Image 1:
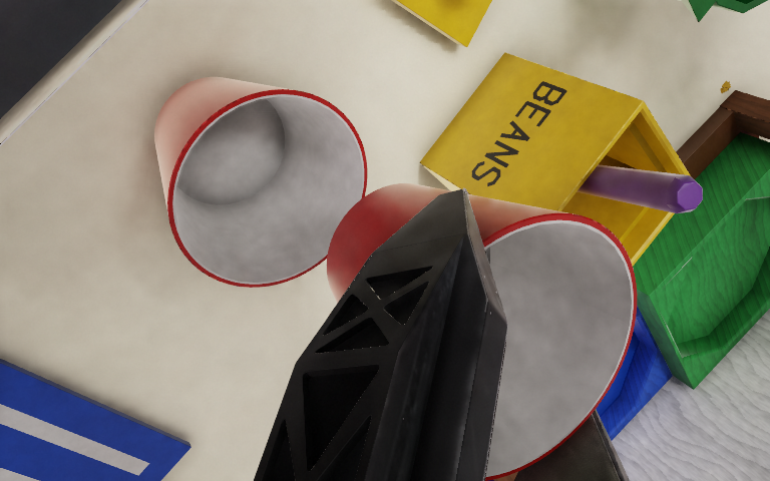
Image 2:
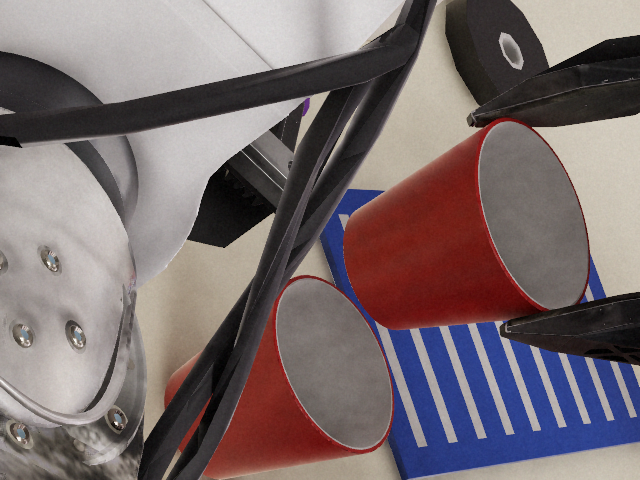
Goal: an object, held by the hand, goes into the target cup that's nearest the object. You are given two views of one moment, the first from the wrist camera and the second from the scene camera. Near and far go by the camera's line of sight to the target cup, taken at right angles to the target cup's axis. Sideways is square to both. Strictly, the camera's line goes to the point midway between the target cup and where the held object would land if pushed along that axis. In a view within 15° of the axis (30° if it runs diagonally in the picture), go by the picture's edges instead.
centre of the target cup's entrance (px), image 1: (275, 194)
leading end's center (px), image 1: (394, 253)
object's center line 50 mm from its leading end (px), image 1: (525, 356)
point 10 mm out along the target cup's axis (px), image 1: (291, 210)
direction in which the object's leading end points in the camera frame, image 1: [-0.46, -0.35, 0.81]
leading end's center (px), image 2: (381, 268)
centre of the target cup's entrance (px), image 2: (335, 362)
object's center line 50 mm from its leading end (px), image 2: (534, 215)
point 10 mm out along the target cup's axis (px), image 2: (363, 350)
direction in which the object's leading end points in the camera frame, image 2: [-0.78, 0.28, 0.56]
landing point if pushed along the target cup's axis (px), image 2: (299, 308)
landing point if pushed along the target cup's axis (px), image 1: (337, 205)

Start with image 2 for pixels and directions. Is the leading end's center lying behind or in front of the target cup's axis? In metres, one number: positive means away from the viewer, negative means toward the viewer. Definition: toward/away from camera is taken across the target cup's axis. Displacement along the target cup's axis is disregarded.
-0.0051

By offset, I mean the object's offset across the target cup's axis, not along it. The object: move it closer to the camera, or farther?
Farther

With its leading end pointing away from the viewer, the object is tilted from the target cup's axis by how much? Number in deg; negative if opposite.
3

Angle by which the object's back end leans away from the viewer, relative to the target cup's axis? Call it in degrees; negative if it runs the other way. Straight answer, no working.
-3

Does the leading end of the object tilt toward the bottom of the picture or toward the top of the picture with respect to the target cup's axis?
up
